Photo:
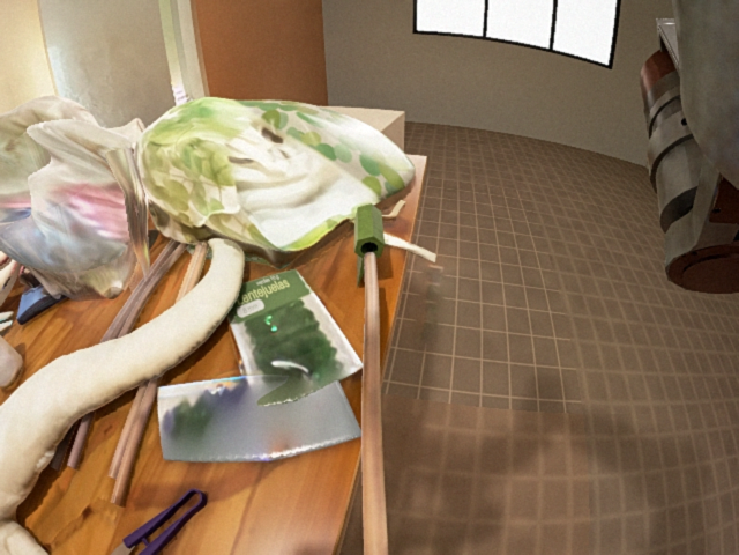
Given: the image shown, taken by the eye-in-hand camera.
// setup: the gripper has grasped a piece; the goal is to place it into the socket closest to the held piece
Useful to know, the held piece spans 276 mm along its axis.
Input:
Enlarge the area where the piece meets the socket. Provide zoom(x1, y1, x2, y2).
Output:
zoom(320, 190, 440, 310)
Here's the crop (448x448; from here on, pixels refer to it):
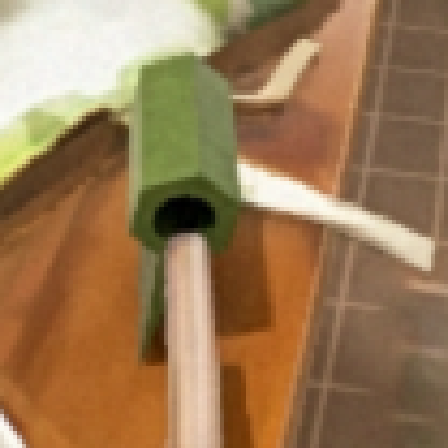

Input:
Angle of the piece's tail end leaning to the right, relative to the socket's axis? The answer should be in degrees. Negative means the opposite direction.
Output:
0

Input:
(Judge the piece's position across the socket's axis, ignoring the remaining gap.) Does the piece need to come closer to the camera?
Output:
No.

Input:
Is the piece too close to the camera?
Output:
Yes.

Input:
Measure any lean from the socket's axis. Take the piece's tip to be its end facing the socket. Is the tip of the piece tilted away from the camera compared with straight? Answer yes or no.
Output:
yes

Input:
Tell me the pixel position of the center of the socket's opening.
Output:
(185, 220)

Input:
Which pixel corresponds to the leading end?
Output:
(187, 249)

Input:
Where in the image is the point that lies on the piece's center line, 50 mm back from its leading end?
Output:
(191, 403)

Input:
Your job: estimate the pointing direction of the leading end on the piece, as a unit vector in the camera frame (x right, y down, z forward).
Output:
[-0.02, -0.59, 0.81]

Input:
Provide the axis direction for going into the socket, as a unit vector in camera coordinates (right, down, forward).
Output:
[-0.03, -0.68, 0.74]

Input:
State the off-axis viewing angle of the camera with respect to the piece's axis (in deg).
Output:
33°

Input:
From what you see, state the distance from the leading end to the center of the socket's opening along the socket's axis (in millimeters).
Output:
14 mm

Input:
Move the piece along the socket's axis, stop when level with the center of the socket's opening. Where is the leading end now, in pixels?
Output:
(185, 210)

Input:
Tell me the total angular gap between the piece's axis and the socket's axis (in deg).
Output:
6°
